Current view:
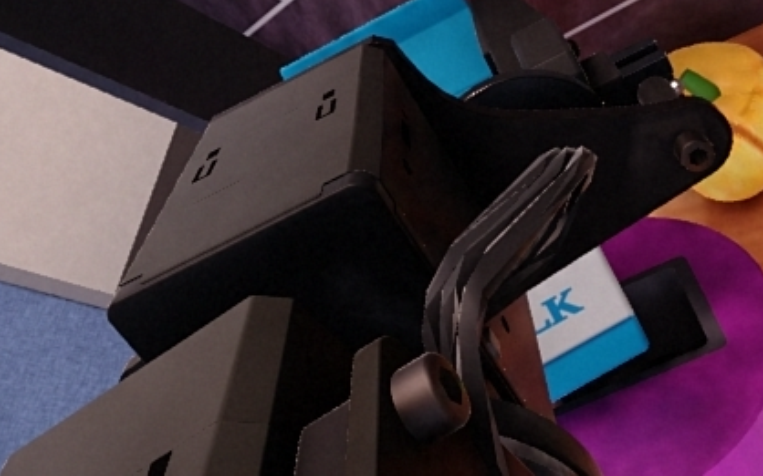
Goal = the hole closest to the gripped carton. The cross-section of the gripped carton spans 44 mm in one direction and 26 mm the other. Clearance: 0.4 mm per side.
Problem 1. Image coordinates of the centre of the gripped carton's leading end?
(554, 363)
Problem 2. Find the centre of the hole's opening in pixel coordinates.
(606, 337)
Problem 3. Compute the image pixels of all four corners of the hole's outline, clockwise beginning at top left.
(519, 331), (672, 265), (709, 343), (533, 416)
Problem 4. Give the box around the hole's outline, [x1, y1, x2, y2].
[519, 265, 709, 416]
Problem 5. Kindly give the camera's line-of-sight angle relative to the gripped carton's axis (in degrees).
55 degrees
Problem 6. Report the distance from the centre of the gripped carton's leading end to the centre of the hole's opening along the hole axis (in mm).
5 mm
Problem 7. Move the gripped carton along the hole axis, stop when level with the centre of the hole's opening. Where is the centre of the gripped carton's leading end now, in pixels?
(563, 377)
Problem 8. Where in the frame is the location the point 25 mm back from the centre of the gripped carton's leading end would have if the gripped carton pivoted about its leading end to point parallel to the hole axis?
(510, 292)
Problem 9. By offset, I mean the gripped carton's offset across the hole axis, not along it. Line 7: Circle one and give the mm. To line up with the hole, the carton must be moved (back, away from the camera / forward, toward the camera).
Back, away from the camera, 3 mm
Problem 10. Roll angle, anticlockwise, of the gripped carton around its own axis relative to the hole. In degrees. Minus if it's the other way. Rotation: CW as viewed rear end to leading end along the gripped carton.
9
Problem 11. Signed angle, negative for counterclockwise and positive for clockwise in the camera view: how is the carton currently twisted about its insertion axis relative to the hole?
-9°
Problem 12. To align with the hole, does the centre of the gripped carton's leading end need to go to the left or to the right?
right
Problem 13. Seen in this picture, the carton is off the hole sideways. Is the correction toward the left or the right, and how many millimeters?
Toward the right, 14 mm
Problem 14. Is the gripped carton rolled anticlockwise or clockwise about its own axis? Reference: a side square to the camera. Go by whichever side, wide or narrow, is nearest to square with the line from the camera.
clockwise
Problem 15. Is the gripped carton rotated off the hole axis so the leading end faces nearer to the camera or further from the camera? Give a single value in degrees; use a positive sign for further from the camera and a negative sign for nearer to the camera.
-10
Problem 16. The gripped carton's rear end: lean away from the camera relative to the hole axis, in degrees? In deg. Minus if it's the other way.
10
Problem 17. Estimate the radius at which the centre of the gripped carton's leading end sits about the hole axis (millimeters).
15 mm
